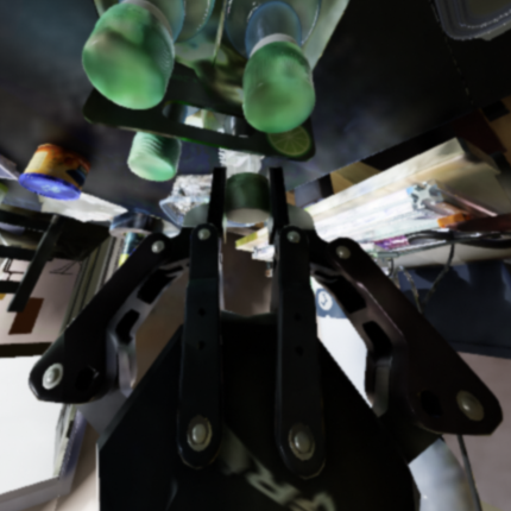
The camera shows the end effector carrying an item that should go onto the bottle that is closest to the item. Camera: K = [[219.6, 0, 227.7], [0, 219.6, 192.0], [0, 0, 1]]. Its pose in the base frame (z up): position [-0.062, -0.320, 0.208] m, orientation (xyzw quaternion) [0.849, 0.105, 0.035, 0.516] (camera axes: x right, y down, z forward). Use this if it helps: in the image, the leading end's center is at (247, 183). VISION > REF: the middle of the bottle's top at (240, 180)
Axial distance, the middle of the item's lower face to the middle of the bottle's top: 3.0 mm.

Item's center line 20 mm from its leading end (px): (247, 216)
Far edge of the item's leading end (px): (247, 193)
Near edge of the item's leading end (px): (247, 171)
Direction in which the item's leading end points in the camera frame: [0.05, -0.89, 0.46]
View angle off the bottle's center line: 59°
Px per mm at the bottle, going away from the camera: 0.9
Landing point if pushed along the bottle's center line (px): (247, 179)
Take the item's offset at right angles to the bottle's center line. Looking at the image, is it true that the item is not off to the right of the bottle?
No
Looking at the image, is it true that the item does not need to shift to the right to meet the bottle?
Yes
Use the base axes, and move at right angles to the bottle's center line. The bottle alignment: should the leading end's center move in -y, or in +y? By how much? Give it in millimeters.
-y, 2.7 mm
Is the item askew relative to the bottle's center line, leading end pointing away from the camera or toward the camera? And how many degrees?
0°
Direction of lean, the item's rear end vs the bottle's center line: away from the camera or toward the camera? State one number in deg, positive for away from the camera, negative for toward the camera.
0
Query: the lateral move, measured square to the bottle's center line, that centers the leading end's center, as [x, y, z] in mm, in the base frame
[-3.2, -2.7, 0.0]
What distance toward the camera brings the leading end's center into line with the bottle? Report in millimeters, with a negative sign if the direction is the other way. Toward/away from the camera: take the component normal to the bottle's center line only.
-1.7
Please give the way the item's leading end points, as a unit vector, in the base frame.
[0.00, 0.01, -1.00]
